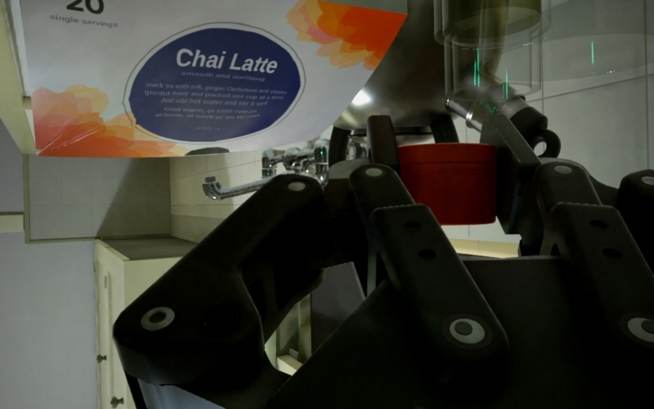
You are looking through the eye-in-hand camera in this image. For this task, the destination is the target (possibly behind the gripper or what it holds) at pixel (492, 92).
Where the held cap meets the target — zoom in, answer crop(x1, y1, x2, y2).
crop(290, 0, 590, 300)
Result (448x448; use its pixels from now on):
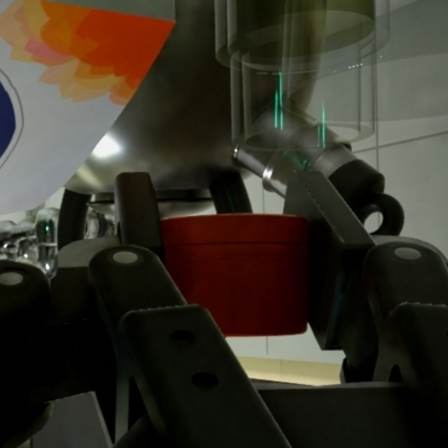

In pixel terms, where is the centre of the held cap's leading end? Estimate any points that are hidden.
(225,221)

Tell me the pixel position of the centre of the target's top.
(301,138)

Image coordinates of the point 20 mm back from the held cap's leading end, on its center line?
(226,320)

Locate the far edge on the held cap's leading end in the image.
(229,228)

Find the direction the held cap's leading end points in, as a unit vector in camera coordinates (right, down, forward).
[-0.01, -1.00, -0.01]

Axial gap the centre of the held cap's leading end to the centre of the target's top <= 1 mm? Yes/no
no

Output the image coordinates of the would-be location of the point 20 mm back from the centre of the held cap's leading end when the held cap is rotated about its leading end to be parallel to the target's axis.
(227,320)

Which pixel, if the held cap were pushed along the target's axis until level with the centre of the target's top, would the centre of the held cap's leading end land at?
(224,147)

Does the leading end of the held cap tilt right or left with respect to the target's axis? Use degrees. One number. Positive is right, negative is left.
0.4

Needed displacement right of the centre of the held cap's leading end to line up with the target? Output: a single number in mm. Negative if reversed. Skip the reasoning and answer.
15

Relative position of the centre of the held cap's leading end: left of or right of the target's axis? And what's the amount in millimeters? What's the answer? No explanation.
left, 15 mm

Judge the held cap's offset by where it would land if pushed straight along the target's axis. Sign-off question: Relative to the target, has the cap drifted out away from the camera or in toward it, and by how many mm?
Out away from the camera, 4 mm

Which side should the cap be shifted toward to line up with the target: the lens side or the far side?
the lens side
